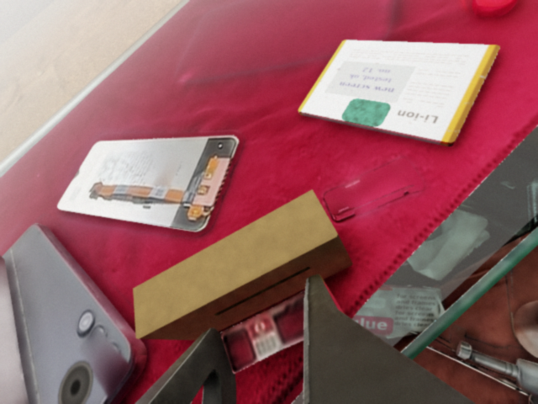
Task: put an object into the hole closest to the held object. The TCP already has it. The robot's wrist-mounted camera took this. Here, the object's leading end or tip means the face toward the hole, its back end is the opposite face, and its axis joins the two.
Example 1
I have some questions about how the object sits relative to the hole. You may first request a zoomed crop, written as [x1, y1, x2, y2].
[200, 210, 390, 400]
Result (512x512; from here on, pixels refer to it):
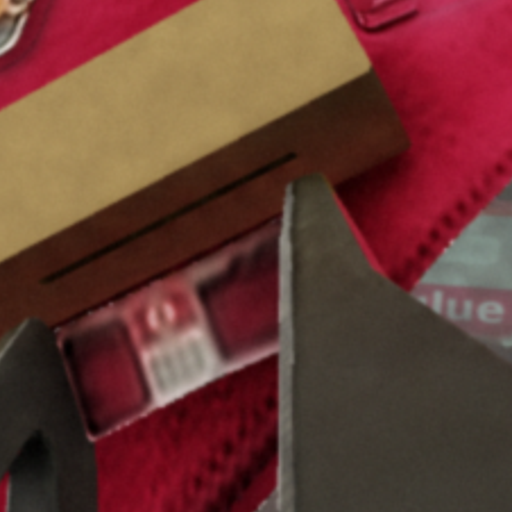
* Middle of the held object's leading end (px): [182, 263]
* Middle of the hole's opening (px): [164, 220]
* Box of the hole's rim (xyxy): [35, 151, 298, 284]
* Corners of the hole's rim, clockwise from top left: [35, 282], [293, 151], [298, 156], [46, 284]
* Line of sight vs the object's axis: 86°
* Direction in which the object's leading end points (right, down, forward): [-0.40, -0.83, 0.39]
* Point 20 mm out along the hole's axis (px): [211, 362]
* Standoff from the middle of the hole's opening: 6.6 mm
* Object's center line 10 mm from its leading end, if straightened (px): [206, 335]
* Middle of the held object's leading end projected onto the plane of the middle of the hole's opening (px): [167, 219]
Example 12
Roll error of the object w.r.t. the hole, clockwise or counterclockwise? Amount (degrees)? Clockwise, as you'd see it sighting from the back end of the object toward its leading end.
9° clockwise
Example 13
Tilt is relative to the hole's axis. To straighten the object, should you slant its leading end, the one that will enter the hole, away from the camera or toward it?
away
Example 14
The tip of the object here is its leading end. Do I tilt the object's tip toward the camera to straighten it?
No.
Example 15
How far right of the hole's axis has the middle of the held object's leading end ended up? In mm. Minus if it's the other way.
0.4
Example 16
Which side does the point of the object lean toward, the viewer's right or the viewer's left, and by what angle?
The viewer's left, 4°
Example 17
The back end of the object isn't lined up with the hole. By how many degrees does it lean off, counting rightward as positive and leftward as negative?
+4°
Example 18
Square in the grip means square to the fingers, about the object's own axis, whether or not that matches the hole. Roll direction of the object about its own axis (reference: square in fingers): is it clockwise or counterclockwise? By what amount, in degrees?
10° clockwise
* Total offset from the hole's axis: 0.5 mm
